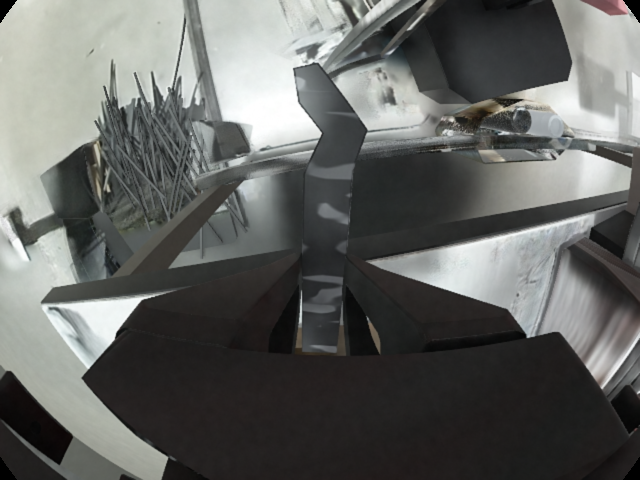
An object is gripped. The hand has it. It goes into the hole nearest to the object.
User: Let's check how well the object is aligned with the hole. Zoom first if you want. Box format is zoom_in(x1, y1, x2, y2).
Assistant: zoom_in(260, 270, 390, 400)
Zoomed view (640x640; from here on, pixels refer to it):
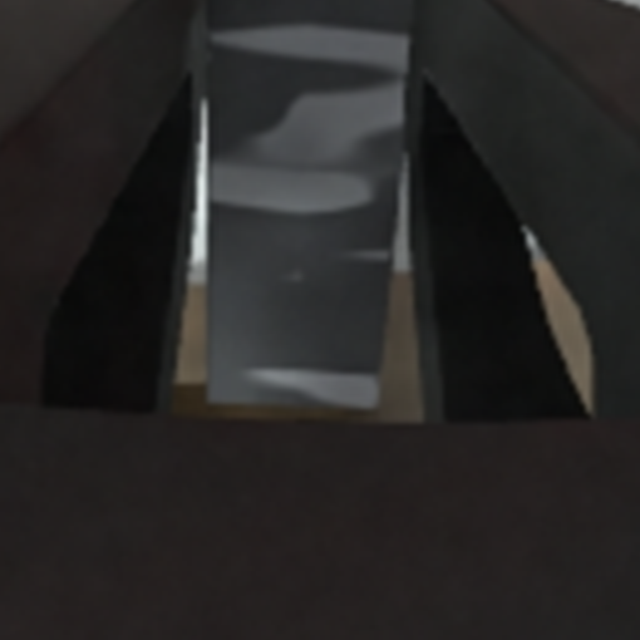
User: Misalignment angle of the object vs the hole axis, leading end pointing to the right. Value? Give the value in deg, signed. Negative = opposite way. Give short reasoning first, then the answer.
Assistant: Leading end at [292, 396]
30 mm back along its center line: [302, 189]
If it were straight, that would be at [276, 188]
The difference has a component of 26.2 px to the right
At about 10.97 px/mm, that's 26.2 / 10.97 = 2.4 mm
Its tail end leans asin(2.4 / 30) = 5° that way, so its leading end points to the left
So: -5
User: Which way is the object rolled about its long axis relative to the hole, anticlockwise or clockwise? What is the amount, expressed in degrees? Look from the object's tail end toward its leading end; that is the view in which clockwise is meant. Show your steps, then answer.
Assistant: Across its leading end, its midline runs from [206, 392] to [377, 399]
Matched to the hole, that would run from [206, 396] to [376, 396]
So it's rolled about 3° clockwise
So: clockwise, 3 deg
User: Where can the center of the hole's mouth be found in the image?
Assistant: [252, 400]
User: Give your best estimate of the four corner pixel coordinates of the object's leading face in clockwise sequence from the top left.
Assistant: [208, 380], [376, 387], [377, 411], [205, 405]
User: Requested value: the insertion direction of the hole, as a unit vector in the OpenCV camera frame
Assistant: [0.05, 0.89, 0.45]
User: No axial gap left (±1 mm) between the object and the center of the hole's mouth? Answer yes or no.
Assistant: yes
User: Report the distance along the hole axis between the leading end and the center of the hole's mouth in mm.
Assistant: 0.7 mm
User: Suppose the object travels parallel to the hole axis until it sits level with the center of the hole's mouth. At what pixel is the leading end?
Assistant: [292, 401]
